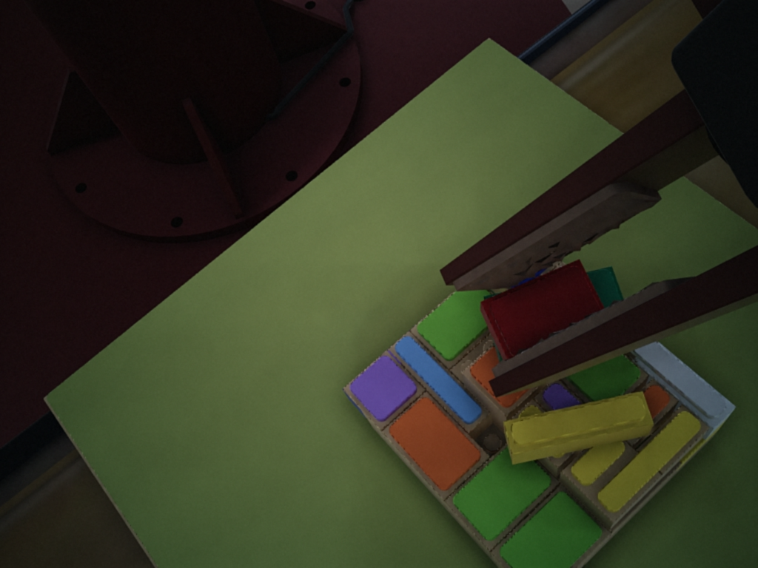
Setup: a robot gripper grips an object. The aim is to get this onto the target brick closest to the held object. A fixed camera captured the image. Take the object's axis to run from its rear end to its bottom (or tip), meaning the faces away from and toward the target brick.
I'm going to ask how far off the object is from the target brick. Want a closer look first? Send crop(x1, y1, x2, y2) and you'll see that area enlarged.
crop(420, 130, 680, 390)
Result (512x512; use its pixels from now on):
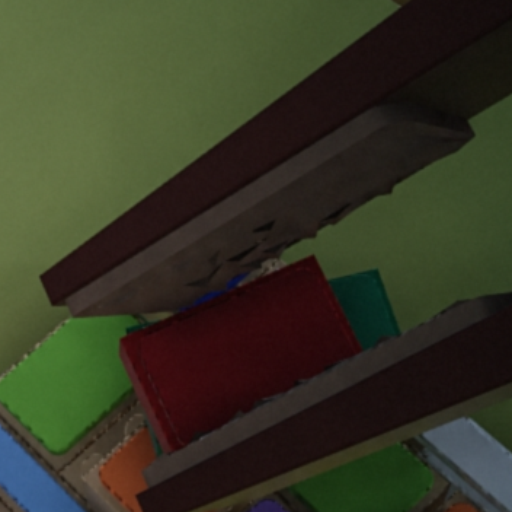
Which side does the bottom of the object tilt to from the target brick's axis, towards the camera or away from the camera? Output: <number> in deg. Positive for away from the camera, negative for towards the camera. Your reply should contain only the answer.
12.1
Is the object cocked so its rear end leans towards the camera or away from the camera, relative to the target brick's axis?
Towards
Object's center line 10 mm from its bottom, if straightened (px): [241, 339]
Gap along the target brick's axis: 4.5 mm
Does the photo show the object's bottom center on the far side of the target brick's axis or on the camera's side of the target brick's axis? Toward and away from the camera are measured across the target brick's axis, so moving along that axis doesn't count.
Camera's side
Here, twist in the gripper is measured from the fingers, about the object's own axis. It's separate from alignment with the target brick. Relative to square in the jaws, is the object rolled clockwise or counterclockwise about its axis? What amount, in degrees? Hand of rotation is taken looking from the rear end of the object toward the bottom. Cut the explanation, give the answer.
Counterclockwise, 0.9°
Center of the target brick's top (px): [269, 347]
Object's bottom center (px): [239, 375]
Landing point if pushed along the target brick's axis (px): [239, 390]
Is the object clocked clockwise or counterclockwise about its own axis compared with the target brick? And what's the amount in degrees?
Counterclockwise, 10.6°
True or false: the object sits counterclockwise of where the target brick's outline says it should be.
True.
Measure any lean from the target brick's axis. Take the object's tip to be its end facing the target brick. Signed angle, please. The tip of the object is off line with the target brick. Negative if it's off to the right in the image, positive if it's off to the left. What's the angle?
4.8°
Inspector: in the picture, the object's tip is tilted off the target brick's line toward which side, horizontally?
Left
